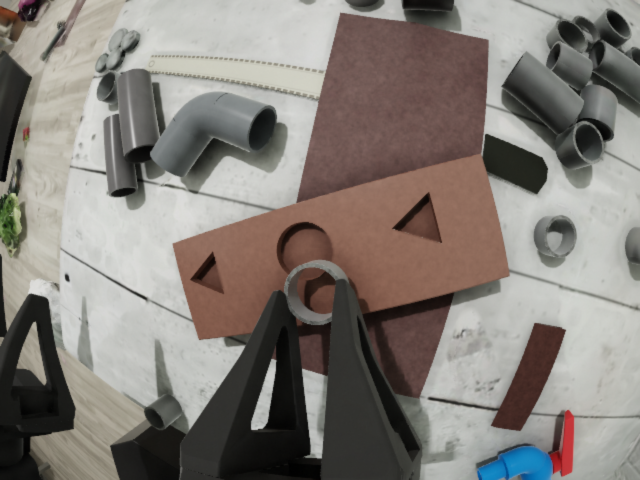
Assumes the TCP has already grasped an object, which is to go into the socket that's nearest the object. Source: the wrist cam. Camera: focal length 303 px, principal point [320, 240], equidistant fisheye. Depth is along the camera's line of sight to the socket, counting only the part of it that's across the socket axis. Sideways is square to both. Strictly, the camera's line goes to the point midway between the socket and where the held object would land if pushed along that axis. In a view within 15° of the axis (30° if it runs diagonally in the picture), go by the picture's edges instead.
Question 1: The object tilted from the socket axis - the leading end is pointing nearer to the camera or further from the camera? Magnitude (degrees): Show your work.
If it were straight, the object would be seen about 18° from end-on
It's seen about 22° from end-on
Its back end leans 22 - 18 = 4° further from the camera, so its leading end points nearer to the camera
So: nearer, 4°
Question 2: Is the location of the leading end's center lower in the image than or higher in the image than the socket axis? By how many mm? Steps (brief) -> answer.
Leading end at [321, 289], socket at [303, 251]
Gap along the axis ≈ 11.2 mm
Pushed straight in, it lands at [326, 284]
Its miss has a component of 39.8 px toward the bottom of the picture
Scale that way ≈ 2.02 px/mm
Offset = 39.8 / 2.02 = 19.7 mm
So: lower, 19.7 mm
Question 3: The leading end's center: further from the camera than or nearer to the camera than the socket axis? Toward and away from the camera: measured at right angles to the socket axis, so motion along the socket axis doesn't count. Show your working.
Leading end at [321, 289], socket at [303, 251]
Gap along the axis ≈ 11.2 mm
Pushed straight in, it lands at [326, 284]
Its miss has a component of 1.9 px nearer to the camera
Scale that way ≈ 1.94 px/mm
Offset = 1.9 / 1.94 = 1.0 mm
So: nearer
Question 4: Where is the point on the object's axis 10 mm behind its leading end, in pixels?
[313, 294]
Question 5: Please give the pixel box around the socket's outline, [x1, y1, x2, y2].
[276, 222, 332, 280]
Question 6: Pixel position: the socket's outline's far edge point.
[280, 265]
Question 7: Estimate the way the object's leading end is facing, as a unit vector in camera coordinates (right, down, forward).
[0.31, -0.06, 0.95]
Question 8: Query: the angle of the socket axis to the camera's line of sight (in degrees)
17°
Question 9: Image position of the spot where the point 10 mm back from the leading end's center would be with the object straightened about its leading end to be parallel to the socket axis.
[315, 294]
